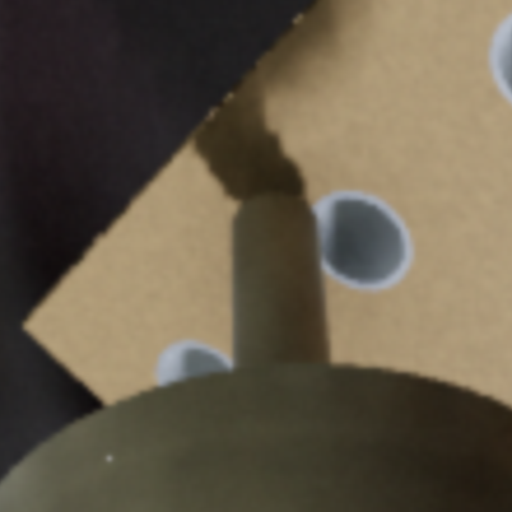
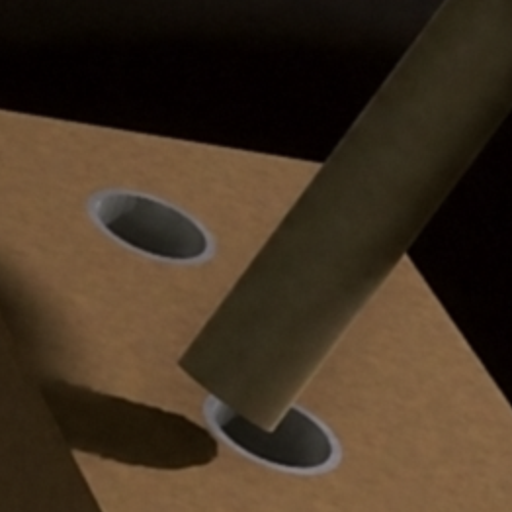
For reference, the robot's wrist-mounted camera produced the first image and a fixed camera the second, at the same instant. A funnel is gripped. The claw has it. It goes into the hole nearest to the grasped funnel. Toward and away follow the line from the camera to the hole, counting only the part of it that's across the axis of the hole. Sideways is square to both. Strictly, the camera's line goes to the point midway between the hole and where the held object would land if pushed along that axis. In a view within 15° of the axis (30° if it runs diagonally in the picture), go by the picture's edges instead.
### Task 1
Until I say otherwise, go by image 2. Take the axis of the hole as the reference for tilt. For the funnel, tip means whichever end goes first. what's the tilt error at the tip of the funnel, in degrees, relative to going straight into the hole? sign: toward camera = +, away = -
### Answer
+22°
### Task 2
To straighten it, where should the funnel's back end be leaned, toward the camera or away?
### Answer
It should be leaned toward the camera.
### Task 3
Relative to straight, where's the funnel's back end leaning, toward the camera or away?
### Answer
It's leaning away from the camera.
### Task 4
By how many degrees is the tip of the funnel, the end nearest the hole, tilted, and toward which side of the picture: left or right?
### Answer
13° to the left
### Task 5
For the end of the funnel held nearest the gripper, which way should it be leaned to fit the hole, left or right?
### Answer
left
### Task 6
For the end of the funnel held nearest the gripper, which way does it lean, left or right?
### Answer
right
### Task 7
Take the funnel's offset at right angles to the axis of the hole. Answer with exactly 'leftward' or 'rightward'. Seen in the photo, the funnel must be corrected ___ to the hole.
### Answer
rightward
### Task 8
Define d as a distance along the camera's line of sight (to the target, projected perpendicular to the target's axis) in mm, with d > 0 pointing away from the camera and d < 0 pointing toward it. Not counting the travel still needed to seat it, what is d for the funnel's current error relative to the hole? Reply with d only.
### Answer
-7.0
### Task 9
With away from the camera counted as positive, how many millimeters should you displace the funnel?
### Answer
7.0 mm
